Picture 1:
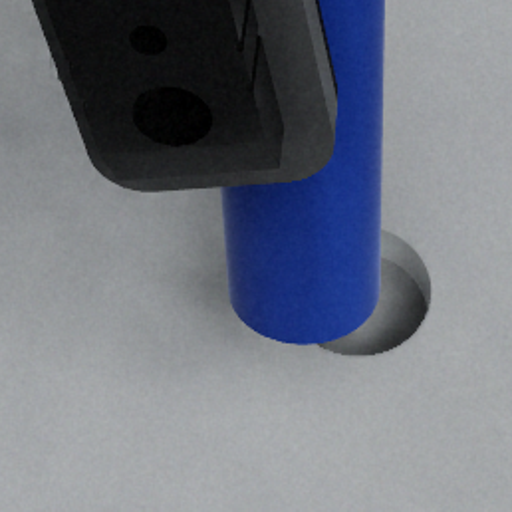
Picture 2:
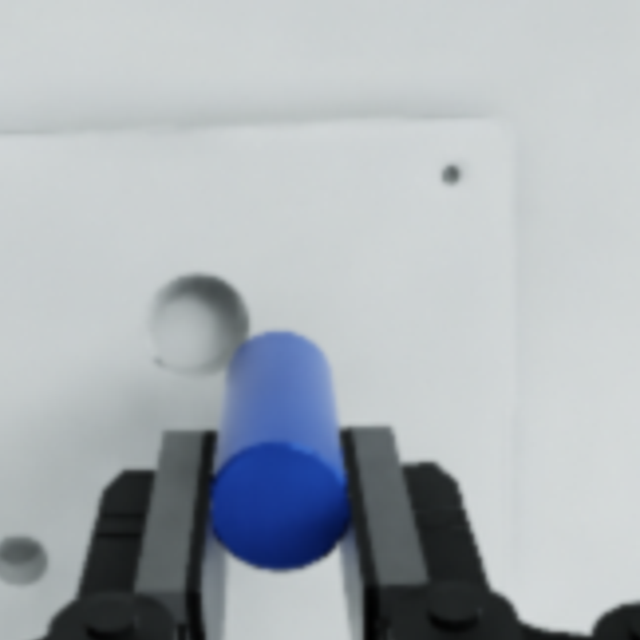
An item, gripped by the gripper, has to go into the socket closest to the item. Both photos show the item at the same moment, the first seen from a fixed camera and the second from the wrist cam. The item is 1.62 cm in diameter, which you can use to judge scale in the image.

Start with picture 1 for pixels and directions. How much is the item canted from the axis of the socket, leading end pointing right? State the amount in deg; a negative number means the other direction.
-1
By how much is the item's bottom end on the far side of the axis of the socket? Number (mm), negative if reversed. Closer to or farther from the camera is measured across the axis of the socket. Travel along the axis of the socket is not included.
-9
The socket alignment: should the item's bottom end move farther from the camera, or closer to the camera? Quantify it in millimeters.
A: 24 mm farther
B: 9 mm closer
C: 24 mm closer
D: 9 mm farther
D
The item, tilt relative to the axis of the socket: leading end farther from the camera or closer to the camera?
closer
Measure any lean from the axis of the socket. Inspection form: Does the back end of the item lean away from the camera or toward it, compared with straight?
The back end leans 15° away from the camera.
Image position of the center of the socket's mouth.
(356, 287)
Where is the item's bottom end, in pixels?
(303, 289)
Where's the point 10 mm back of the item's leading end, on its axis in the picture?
(301, 223)
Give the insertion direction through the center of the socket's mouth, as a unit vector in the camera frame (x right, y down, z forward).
[0.11, 0.57, 0.82]
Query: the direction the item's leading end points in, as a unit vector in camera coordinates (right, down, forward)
[0.08, 0.76, 0.64]
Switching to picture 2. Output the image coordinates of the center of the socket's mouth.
(196, 327)
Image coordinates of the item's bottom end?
(279, 381)
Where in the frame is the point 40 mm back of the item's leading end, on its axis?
(279, 480)
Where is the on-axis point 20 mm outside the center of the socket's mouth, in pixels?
(223, 358)
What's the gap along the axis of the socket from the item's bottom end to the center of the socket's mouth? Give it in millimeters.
17 mm
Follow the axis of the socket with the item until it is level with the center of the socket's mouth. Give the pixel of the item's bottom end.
(252, 353)
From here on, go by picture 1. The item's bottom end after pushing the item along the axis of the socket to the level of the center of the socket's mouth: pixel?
(307, 355)
